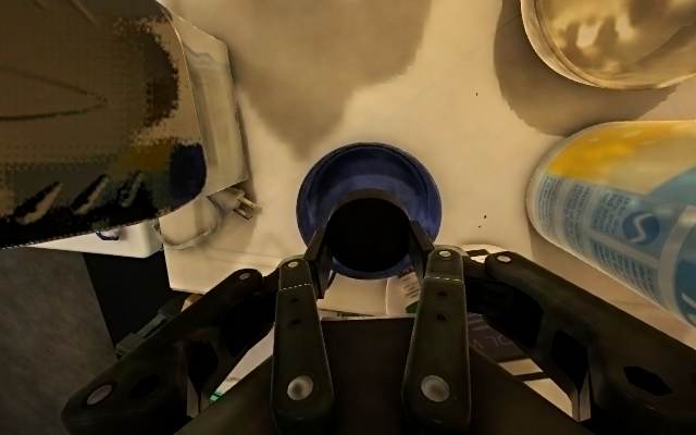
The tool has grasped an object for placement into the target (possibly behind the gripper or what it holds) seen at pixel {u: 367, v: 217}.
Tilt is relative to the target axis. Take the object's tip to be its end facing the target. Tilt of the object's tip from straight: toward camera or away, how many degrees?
Toward, 8°
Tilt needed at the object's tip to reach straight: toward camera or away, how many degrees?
Away, 8°
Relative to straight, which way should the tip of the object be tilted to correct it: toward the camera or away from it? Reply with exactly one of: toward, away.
away
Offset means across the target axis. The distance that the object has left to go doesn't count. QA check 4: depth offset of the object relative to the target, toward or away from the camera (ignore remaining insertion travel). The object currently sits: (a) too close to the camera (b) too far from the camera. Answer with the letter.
a
